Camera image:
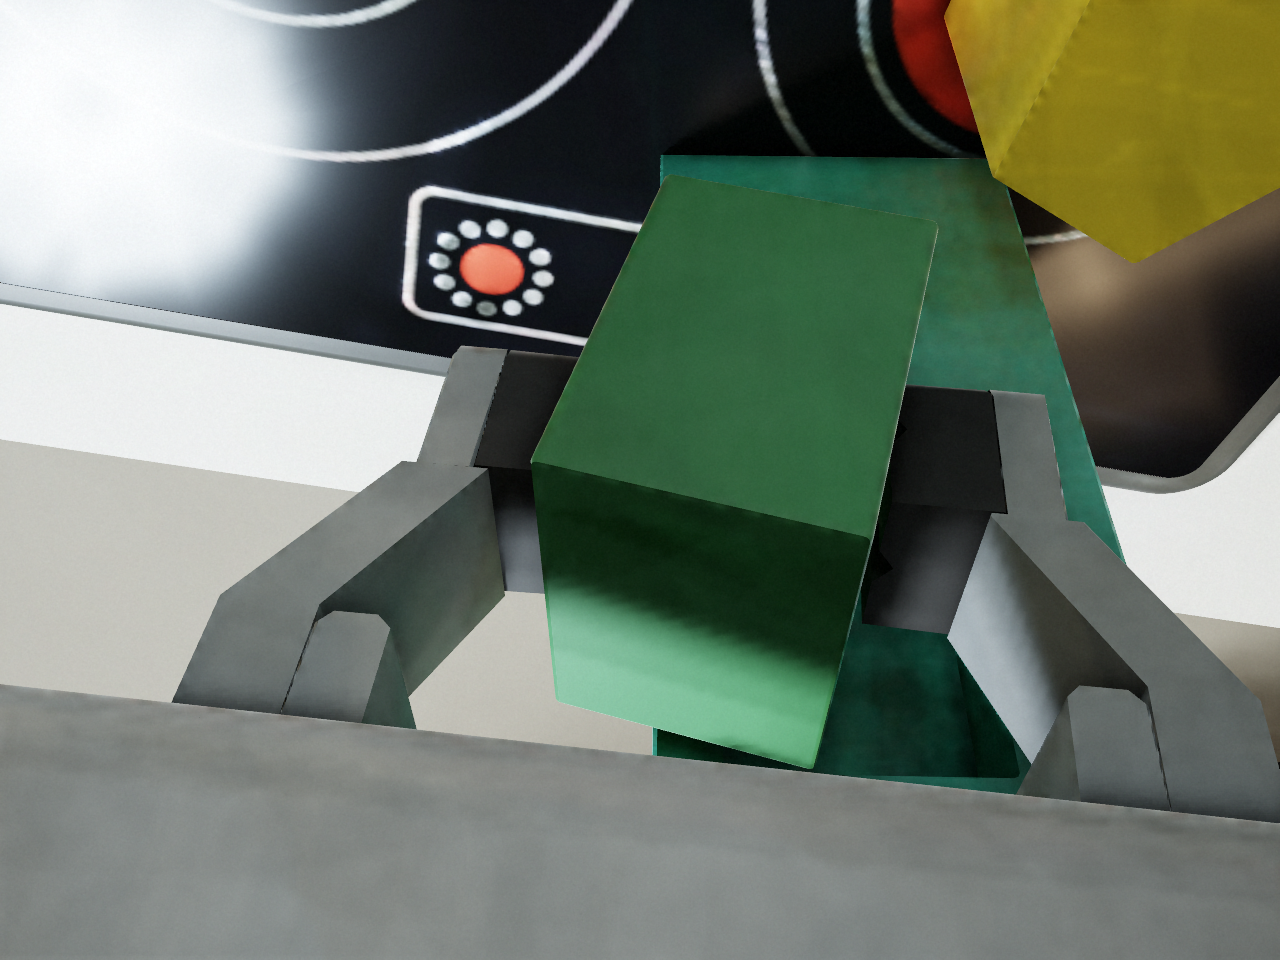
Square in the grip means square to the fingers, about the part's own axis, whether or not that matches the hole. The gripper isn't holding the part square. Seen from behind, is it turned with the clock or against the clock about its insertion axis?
It's turned with the clock.

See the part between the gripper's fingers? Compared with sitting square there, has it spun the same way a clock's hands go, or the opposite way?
It has spun the same way as a clock's hands, by 10°.

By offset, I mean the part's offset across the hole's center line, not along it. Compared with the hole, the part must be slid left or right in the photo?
Right

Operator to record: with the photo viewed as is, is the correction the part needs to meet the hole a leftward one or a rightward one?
Rightward

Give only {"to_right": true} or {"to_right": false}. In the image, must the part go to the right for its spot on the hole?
{"to_right": true}

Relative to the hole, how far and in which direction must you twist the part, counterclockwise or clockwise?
Twist it 15° counterclockwise.

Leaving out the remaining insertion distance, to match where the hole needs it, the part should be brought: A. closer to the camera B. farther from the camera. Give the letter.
B

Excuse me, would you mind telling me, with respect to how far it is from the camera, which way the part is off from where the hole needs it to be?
Too near the camera

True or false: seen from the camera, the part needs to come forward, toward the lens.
False
